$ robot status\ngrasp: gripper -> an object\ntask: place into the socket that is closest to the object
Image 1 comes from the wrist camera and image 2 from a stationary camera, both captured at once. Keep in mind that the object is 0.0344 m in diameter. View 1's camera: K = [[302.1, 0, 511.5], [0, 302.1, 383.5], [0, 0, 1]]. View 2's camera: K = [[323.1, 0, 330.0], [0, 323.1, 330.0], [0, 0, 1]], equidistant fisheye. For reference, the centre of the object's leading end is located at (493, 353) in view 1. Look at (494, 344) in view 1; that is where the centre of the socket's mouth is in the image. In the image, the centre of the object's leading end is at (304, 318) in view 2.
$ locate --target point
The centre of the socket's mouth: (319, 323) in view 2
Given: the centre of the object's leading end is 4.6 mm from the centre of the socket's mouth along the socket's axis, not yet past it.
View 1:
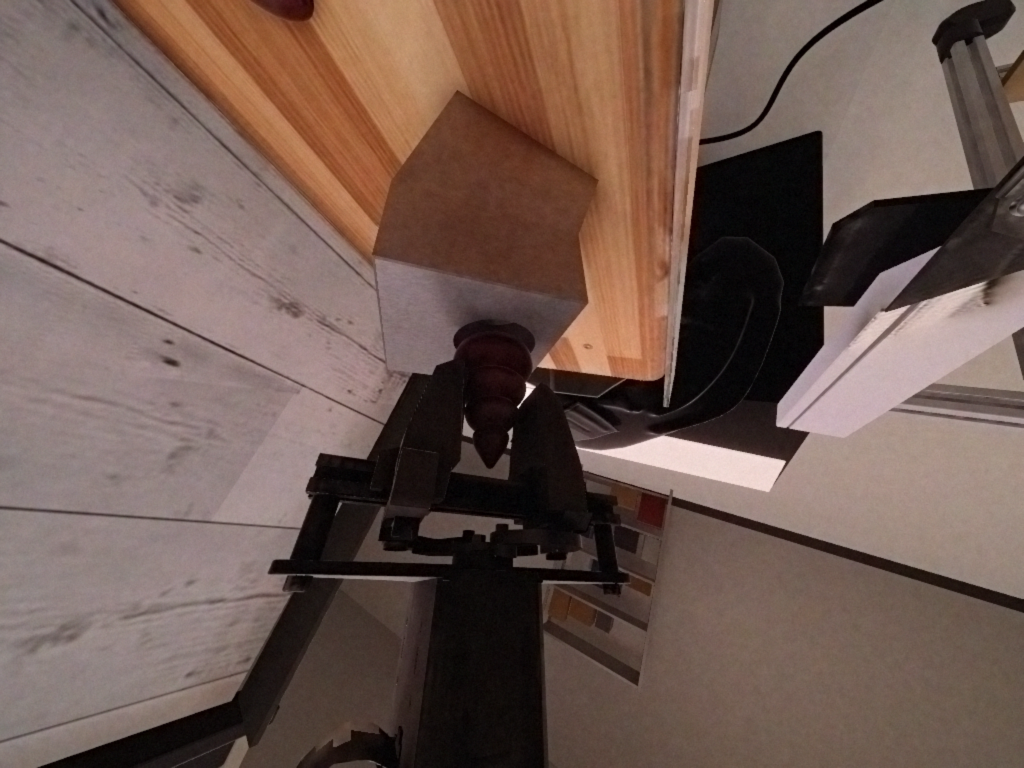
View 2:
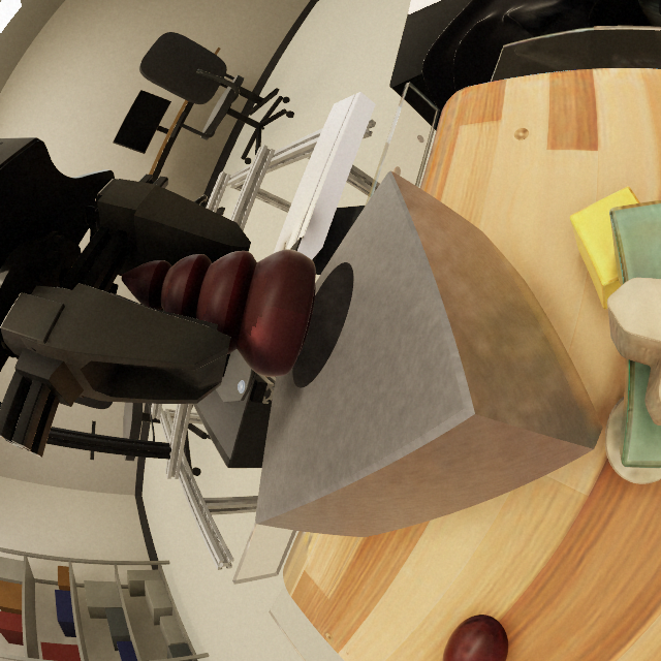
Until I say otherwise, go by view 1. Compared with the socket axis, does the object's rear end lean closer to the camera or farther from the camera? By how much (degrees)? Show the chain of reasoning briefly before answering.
If it were straight, the object would be seen about 59° from end-on
It's seen about 50° from end-on
Its rear end leans 59 - 50 = 9° closer to the camera, so its leading end points farther from the camera
Answer: 9° closer
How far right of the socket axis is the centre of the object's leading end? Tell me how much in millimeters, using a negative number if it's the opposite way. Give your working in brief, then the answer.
Leading end at (493, 353), socket at (494, 344)
Gap along the axis ≈ 4.6 mm
Pushed straight in, it lands at (493, 344)
Its miss has a component of 1.0 px left
Scale that way ≈ 2.21 px/mm
Offset = 1.0 / 2.21 = 0.5 mm
Answer: -0.5
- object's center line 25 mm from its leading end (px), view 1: (491, 400)
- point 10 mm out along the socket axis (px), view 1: (494, 363)
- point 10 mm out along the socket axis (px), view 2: (286, 310)
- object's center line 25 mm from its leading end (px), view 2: (214, 298)
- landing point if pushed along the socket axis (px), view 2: (319, 324)
